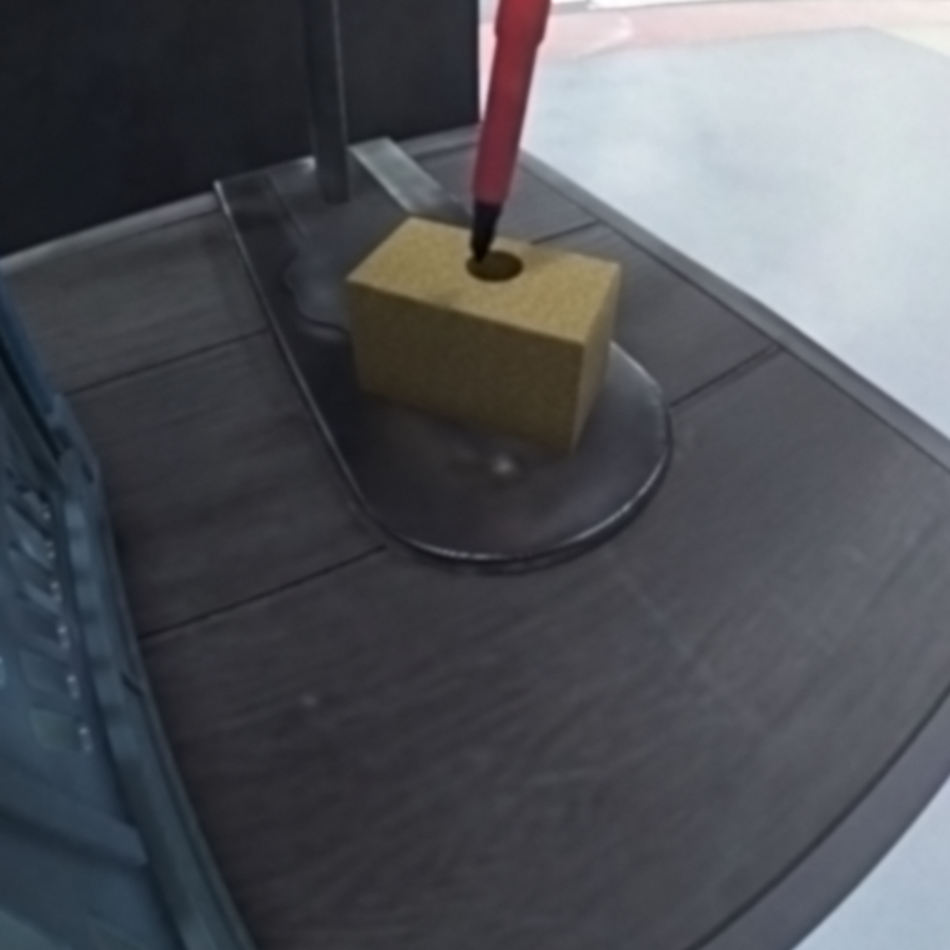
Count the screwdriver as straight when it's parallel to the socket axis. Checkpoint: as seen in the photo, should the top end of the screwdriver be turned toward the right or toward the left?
left
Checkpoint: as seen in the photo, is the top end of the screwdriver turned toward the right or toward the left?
right
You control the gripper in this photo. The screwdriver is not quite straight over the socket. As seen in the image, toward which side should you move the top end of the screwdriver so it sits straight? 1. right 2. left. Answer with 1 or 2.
2
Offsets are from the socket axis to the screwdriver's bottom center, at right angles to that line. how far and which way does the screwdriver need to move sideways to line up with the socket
3.3 mm right
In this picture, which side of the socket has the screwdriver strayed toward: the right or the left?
It has strayed toward the left.
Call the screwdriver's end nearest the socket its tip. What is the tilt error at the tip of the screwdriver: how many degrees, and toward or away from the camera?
2° toward the camera
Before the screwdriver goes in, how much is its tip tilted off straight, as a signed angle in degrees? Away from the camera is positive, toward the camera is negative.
-2°
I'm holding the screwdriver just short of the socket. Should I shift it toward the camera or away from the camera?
I should shift it away from the camera.
